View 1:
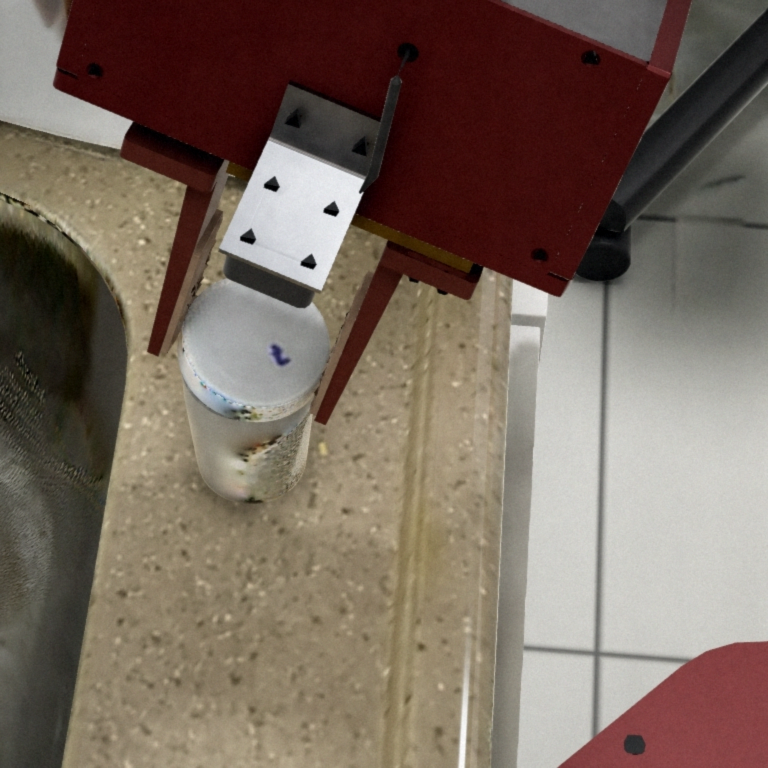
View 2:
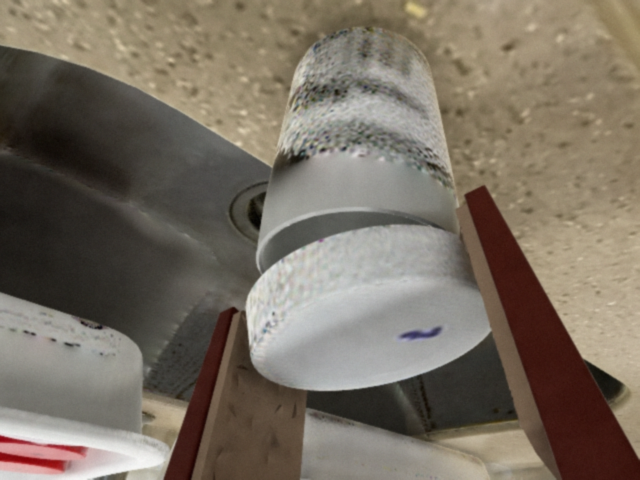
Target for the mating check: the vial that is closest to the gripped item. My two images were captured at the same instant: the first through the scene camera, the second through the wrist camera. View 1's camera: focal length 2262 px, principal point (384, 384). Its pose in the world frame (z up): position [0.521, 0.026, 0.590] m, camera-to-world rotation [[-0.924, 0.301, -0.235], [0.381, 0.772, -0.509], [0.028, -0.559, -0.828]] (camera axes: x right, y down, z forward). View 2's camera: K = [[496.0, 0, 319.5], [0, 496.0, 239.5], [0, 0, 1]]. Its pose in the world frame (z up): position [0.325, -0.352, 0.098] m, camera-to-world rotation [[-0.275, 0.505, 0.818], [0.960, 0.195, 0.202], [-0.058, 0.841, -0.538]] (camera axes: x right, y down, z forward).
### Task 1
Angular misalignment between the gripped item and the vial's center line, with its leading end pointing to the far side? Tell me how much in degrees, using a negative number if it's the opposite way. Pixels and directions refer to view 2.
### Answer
2.2
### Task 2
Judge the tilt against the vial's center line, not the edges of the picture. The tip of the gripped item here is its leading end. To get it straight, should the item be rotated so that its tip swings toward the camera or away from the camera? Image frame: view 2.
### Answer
Toward the camera
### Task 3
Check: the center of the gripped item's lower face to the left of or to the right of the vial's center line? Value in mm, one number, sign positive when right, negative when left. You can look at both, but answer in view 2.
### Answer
1
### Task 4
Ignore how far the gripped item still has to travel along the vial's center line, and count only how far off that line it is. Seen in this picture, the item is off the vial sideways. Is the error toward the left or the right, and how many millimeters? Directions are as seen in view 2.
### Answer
Toward the right, 1 mm
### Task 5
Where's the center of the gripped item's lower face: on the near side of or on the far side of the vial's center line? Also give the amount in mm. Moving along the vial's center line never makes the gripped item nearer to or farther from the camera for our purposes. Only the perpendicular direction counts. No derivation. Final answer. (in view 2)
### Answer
0 mm
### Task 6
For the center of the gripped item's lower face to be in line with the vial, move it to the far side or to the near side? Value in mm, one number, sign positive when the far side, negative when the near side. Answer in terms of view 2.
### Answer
0
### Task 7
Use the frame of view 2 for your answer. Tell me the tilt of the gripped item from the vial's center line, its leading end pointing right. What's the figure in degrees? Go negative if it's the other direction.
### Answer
-12.3
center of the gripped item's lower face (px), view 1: (251, 355)
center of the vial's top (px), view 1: (248, 363)
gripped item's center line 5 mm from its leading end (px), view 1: (254, 347)
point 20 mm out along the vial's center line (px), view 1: (247, 323)
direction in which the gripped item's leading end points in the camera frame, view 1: [-0.20, 0.43, 0.88]
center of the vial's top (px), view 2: (358, 270)
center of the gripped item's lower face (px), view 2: (364, 296)
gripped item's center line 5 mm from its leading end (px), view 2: (370, 320)
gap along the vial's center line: 5 mm
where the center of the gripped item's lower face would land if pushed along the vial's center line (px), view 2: (364, 269)
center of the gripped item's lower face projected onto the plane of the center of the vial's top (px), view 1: (251, 365)
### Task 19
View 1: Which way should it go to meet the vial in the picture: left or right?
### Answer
Left
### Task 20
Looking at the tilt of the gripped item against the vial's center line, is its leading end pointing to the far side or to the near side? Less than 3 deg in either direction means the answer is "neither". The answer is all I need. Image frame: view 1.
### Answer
far side
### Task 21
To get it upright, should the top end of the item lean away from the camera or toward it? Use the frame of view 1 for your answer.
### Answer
away
